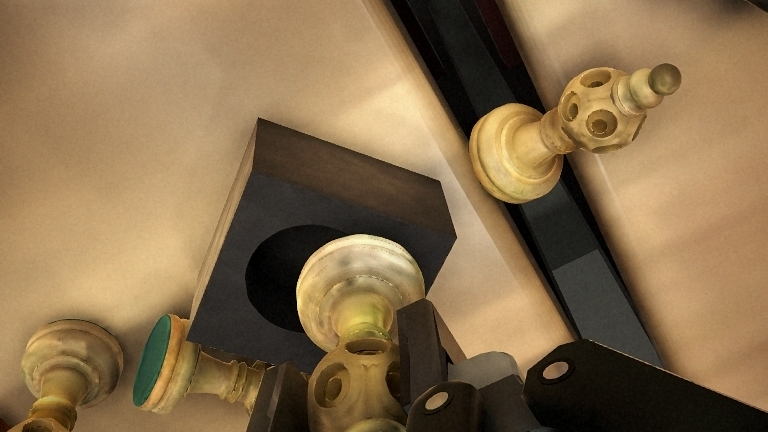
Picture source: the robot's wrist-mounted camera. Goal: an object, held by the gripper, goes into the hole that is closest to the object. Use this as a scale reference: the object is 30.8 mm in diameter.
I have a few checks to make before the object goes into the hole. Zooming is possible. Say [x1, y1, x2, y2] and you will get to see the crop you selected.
[200, 62, 570, 432]
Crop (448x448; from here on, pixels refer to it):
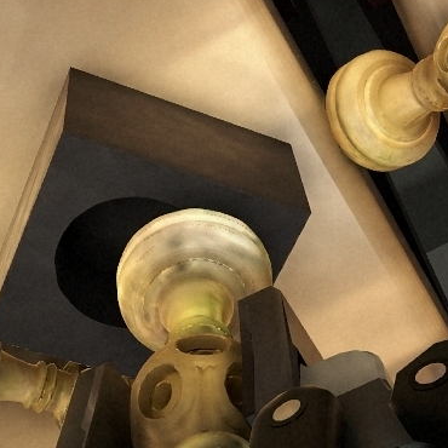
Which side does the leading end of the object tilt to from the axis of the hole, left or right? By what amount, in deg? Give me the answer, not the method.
right, 1°
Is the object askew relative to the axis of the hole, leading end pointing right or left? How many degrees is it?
right, 1°
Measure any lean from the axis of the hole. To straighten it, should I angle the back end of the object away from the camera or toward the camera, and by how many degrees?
Away from the camera, 5 degrees
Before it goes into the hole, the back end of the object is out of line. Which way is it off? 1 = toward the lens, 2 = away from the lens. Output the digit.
1
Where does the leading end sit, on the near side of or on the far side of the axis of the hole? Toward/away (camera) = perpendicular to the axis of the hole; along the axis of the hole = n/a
near side
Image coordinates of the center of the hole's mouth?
(133,264)
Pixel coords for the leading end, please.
(194,275)
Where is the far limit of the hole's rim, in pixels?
(138,328)
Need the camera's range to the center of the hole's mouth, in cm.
22.1 cm
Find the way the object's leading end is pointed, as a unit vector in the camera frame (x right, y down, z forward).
[-0.06, -0.42, 0.91]
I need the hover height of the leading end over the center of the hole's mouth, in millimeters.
12 mm
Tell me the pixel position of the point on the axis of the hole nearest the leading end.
(134,298)
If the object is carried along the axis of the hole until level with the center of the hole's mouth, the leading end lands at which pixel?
(191,242)
